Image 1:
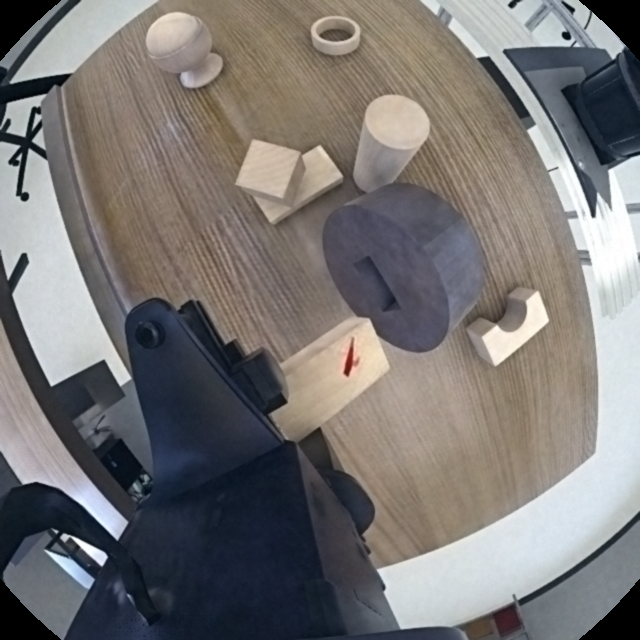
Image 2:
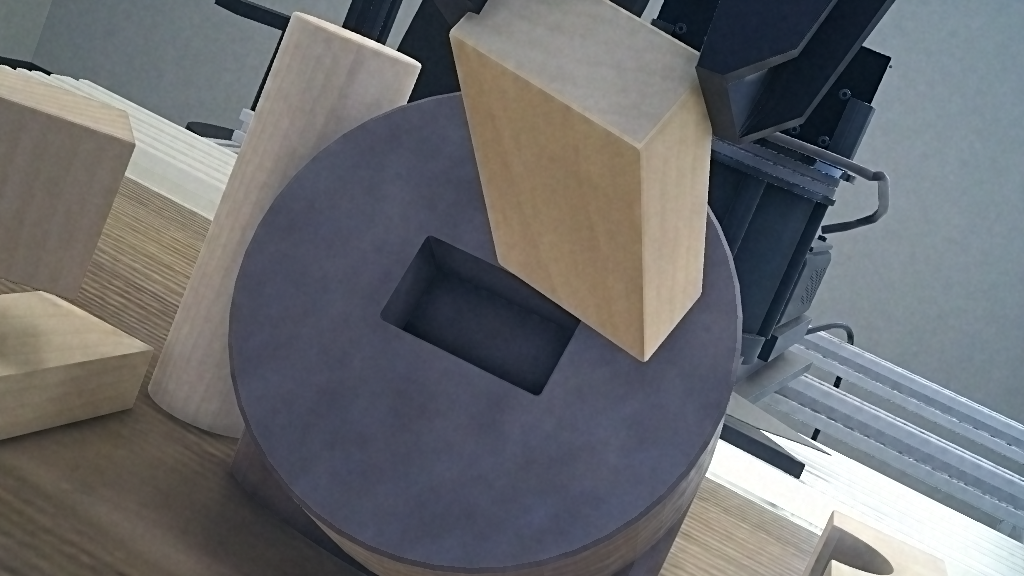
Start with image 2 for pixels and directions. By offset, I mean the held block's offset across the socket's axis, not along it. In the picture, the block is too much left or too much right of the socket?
Too much right

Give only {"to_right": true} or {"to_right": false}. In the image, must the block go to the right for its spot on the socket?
{"to_right": false}

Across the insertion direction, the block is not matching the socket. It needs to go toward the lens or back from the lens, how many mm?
Back from the lens, 6.0 mm.

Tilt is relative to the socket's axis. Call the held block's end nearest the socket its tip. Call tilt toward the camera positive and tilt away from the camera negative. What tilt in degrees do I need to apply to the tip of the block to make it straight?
-4.9°

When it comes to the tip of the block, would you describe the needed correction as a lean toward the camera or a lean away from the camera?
Away

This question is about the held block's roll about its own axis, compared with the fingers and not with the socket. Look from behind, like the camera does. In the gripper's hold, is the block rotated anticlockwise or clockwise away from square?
It's rotated clockwise by 10.7 degrees.

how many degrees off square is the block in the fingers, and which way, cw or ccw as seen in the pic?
10.7° cw

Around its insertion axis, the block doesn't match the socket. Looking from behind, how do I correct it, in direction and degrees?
Counter-clockwise by 10.4°

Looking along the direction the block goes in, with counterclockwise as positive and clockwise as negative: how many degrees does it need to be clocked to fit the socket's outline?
10.4°

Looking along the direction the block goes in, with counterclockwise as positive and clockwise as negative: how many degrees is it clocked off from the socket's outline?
-10.4°
